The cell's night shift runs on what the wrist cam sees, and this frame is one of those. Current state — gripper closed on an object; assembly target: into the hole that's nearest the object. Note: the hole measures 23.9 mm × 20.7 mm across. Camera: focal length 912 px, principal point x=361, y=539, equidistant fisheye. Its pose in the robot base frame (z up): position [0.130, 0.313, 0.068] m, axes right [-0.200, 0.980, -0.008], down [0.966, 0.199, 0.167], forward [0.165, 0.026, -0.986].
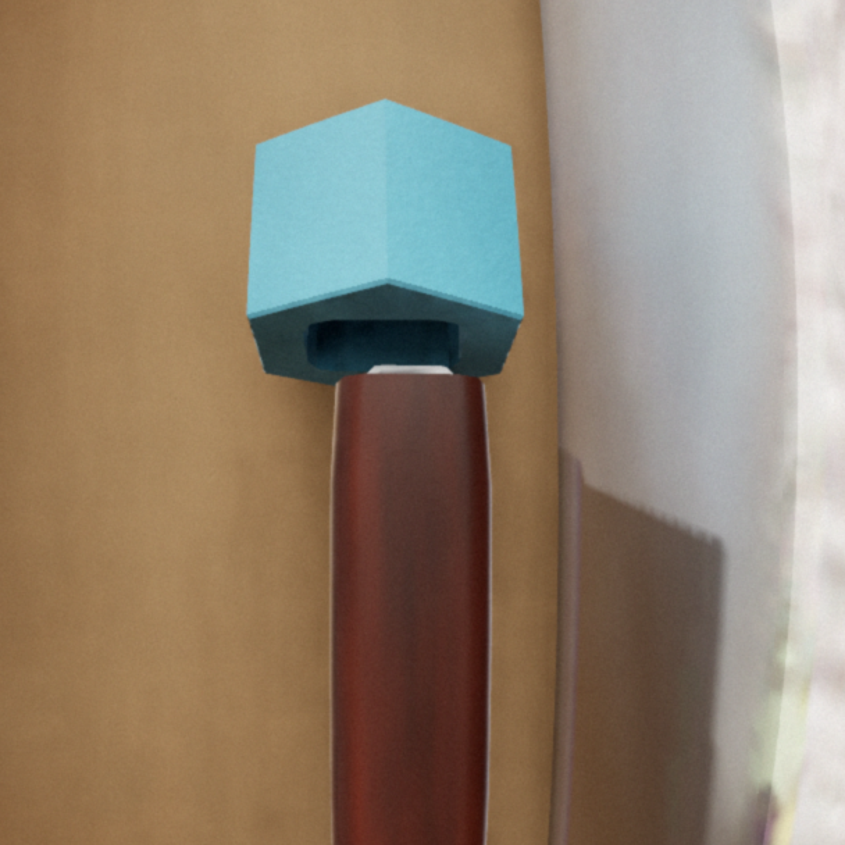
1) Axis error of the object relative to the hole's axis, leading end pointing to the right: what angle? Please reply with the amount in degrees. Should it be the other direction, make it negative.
1
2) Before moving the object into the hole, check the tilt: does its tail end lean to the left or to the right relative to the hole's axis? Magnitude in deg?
left, 1 degree
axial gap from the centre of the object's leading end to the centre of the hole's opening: 7.4 mm
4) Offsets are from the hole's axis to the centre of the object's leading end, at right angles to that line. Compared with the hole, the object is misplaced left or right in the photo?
Right
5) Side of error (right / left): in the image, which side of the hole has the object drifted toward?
Right
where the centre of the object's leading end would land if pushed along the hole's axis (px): x=408, y=326
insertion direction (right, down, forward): [0.00, -0.98, 0.17]
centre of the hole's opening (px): x=384, y=347
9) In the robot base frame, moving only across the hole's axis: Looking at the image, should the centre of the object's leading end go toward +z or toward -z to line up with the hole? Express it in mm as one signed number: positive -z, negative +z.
7.6
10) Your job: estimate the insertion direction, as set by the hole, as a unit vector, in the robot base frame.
[-0.92, -0.19, -0.34]
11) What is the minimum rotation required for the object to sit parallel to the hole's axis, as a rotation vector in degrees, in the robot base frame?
[0, 0, 1]
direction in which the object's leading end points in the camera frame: [0.01, -0.98, 0.18]
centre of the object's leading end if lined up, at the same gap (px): x=384, y=393
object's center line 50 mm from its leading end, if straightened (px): x=412, y=739
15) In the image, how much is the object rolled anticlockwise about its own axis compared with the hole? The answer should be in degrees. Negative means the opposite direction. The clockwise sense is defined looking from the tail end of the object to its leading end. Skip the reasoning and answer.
1
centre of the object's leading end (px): x=409, y=374
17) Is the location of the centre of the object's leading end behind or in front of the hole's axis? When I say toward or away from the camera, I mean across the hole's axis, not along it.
in front
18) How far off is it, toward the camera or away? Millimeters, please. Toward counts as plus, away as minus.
+7.9 mm
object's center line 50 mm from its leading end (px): x=408, y=740
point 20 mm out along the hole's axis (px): x=385, y=475
